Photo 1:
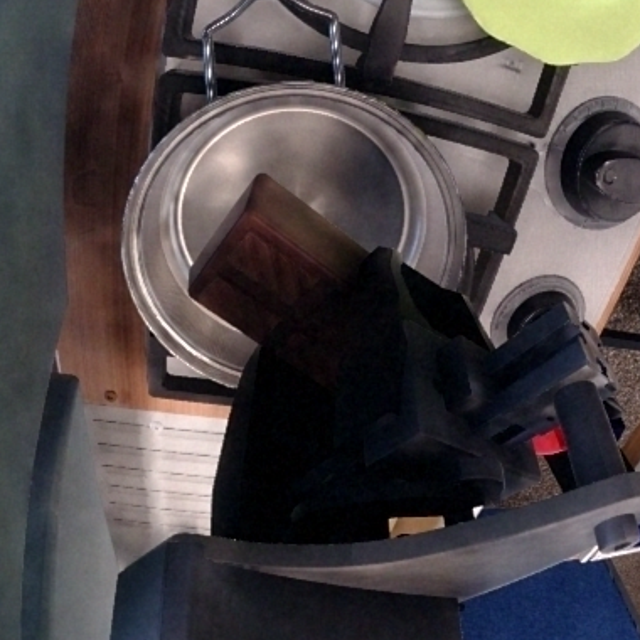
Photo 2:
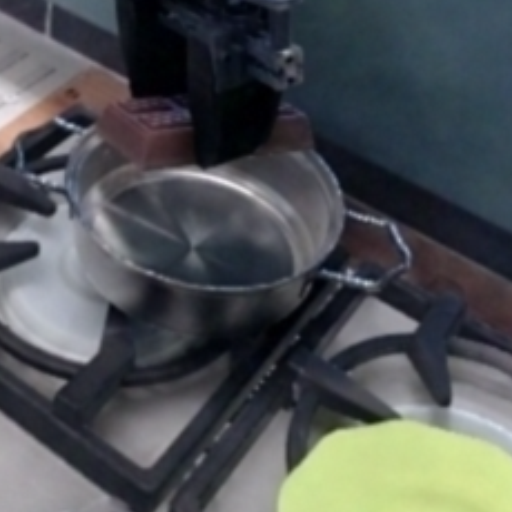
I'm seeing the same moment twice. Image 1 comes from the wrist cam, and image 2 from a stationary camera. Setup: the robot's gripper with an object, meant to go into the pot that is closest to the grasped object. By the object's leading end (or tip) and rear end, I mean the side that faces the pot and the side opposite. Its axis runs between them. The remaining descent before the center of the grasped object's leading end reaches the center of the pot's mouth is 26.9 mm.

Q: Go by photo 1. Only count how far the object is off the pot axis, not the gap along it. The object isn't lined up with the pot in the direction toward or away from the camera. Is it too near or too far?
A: Too far

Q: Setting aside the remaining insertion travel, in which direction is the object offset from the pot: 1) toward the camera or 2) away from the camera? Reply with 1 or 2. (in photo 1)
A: 2

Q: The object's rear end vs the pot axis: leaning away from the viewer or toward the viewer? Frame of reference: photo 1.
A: Away

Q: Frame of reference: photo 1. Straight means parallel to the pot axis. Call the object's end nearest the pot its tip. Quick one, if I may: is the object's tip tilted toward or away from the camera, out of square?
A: Toward
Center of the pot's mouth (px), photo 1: (294, 262)
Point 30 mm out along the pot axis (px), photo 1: (298, 320)
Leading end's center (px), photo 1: (342, 310)
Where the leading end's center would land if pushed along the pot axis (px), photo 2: (193, 201)
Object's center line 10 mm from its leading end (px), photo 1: (335, 338)
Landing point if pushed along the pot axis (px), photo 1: (331, 260)
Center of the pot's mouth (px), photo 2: (203, 184)
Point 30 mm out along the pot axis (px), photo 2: (216, 116)
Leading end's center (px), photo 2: (204, 140)

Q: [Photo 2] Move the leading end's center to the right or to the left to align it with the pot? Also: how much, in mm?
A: 2 mm right

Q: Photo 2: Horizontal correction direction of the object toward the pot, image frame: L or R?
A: R
